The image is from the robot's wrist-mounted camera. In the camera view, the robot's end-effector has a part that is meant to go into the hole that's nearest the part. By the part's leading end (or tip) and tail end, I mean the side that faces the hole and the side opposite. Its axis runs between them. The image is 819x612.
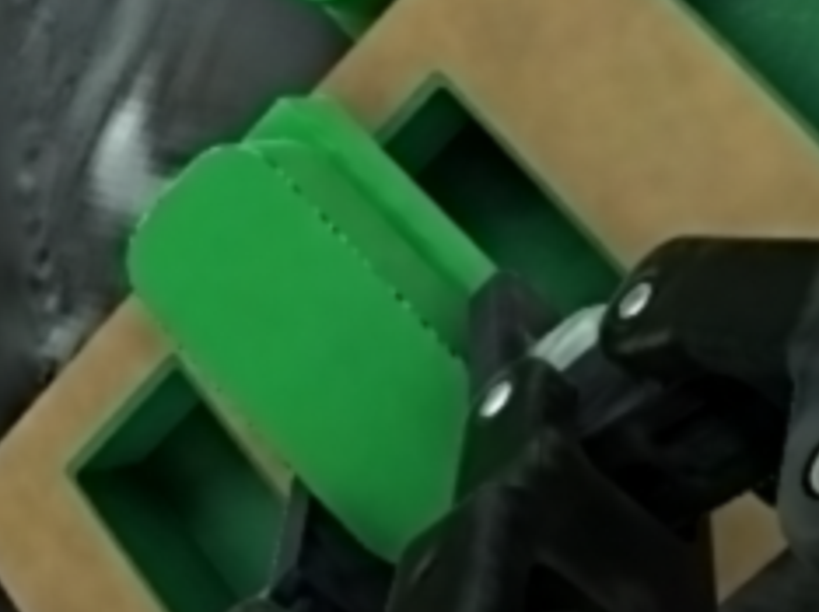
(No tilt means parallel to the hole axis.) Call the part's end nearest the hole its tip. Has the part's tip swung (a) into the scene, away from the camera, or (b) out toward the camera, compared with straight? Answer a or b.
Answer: a
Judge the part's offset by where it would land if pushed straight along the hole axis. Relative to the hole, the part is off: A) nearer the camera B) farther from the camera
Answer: B
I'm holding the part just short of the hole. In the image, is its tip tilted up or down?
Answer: Up
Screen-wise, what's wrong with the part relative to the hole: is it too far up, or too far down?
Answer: It's too far down on the screen.
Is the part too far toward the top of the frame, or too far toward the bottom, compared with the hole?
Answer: Too far toward the bottom
